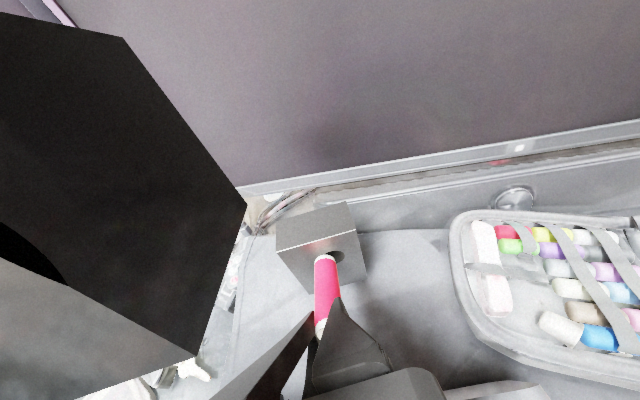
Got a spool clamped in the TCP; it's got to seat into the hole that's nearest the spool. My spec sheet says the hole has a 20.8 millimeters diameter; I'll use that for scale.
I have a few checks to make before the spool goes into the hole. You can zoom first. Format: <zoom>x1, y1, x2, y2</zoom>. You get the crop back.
<zoom>270, 240, 380, 350</zoom>
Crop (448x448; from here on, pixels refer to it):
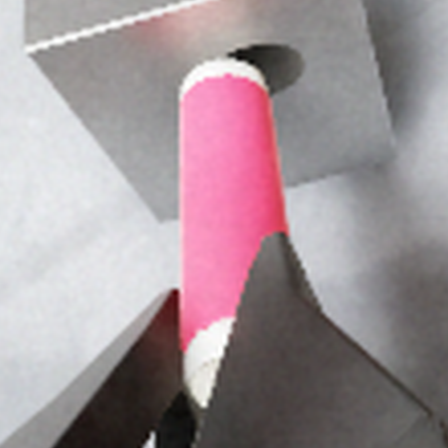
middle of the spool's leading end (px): (223, 90)
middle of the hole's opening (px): (255, 73)
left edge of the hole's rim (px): (206, 83)
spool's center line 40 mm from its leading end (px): (237, 272)
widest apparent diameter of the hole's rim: 101 px
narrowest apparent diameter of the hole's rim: 54 px
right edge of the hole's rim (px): (305, 63)
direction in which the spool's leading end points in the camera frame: [-0.03, -0.45, 0.89]
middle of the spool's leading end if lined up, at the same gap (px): (260, 95)
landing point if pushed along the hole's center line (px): (219, 68)
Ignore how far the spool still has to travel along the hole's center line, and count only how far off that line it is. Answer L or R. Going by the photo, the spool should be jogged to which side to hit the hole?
R
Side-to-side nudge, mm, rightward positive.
7.1 mm
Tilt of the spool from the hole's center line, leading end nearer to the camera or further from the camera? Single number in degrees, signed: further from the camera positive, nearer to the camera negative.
+16.6
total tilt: 17.1°
